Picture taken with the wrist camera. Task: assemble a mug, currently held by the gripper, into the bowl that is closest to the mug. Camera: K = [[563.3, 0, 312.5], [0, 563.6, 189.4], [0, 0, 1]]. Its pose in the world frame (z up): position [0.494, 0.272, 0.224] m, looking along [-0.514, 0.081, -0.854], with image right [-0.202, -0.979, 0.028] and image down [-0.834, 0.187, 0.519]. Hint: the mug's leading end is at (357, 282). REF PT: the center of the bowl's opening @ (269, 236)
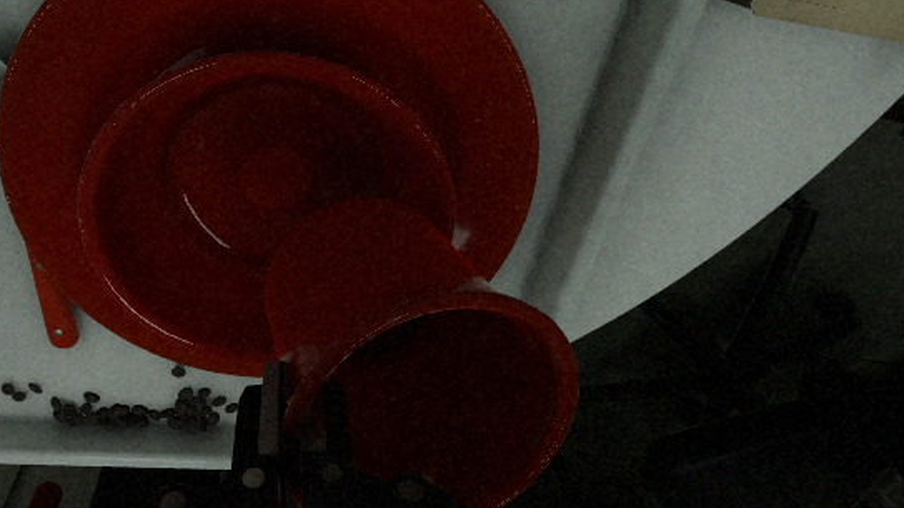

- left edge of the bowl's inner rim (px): (90, 244)
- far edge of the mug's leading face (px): (360, 357)
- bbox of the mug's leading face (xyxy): [264, 196, 444, 359]
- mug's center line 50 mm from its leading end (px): (399, 360)
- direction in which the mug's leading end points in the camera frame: [-0.21, -0.37, 0.90]
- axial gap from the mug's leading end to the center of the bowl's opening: 21.6 mm
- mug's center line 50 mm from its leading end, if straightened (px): (371, 380)
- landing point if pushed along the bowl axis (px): (352, 251)
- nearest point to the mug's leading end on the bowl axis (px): (267, 267)
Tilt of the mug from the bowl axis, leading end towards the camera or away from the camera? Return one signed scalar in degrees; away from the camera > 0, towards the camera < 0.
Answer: 9
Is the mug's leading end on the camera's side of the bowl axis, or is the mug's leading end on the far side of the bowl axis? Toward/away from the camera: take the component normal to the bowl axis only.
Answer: far side
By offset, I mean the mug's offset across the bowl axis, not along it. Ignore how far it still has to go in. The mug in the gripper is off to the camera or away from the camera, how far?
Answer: Away from the camera, 10.0 mm.
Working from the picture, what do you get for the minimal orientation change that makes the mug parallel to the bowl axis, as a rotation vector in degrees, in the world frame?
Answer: [-12, -7, 0]
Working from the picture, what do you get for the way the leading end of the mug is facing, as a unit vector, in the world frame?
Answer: [-0.11, 0.21, -0.97]
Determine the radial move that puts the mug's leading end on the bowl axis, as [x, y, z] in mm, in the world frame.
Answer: [16.1, 34.5, 0.0]
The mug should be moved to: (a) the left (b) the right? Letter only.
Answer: a
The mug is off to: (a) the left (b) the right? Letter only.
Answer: b
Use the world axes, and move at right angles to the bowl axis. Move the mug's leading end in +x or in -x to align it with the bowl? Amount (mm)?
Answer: +x, 16.1 mm
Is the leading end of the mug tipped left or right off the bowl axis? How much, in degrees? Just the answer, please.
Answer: left, 11°
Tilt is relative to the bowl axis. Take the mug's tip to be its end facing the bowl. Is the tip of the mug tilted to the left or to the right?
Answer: The tip is tilted to the left.
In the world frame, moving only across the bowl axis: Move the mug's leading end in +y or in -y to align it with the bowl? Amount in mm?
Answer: +y, 34.5 mm
